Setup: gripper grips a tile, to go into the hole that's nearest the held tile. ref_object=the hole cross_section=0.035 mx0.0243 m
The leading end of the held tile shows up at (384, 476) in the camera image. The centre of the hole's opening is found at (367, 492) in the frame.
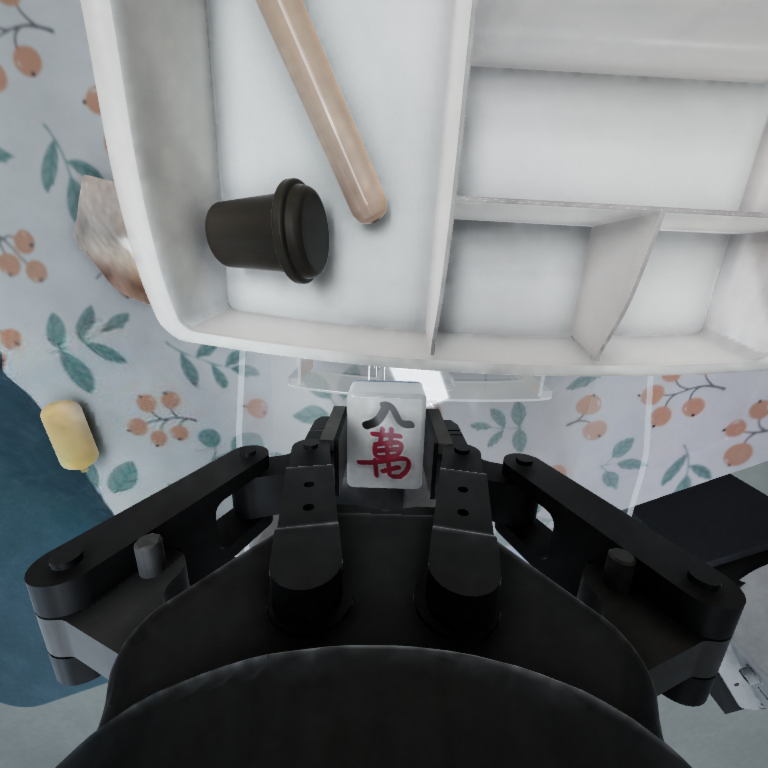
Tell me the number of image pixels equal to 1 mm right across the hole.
2.2

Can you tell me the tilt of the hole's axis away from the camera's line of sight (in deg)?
55.9

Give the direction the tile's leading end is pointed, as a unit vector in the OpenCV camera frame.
[-0.02, 0.96, 0.27]

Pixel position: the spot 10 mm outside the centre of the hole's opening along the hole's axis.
(368, 473)

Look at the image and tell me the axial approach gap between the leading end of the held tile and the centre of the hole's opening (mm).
8

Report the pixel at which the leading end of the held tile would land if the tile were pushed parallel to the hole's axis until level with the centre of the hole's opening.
(384, 491)

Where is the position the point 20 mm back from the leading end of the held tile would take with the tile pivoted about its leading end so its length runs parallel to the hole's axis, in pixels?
(386, 436)

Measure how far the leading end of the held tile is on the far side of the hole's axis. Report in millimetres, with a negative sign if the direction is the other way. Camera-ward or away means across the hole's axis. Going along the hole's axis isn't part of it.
2

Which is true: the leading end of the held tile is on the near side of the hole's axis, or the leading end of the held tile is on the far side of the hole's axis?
Far side

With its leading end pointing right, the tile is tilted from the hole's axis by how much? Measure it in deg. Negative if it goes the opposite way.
0.6

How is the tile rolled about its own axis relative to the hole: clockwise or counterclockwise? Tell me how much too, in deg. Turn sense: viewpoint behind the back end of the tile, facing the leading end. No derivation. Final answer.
0.8° clockwise

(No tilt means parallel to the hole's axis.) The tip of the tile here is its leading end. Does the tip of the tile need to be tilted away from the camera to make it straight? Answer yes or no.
yes

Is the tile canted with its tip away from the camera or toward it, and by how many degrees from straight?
Tip toward the camera, 1.8°
